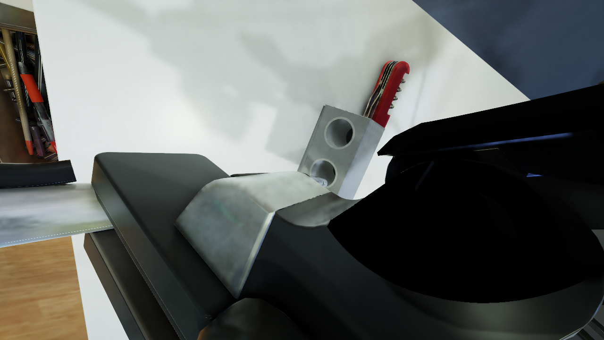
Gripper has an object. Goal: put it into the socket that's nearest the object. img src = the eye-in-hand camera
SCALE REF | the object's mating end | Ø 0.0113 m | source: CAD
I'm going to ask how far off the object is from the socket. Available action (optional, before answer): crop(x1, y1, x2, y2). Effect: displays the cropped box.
crop(280, 130, 380, 230)
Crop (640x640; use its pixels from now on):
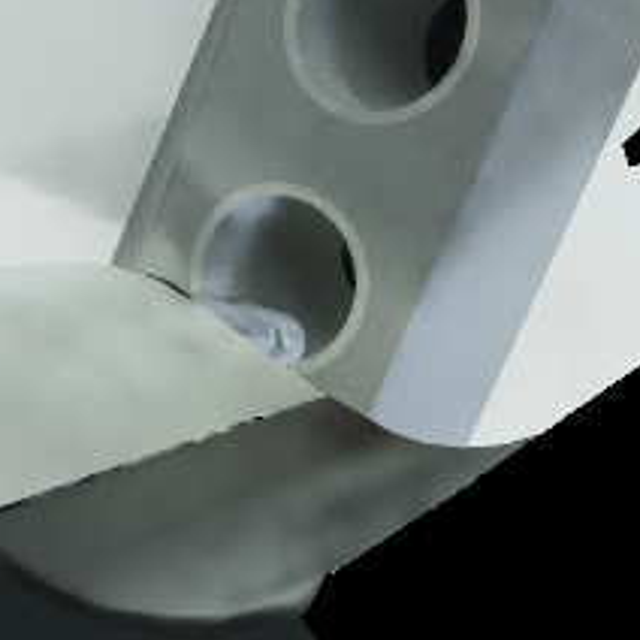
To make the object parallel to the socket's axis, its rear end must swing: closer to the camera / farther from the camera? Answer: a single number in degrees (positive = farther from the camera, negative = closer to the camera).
-4.5
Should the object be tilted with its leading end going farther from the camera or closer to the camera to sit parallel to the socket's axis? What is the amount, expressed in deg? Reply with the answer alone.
farther, 4.5°
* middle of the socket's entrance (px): (275, 279)
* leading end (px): (283, 339)
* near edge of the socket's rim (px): (353, 260)
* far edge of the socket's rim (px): (203, 298)
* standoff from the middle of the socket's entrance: 0.8 mm
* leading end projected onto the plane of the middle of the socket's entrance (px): (287, 338)
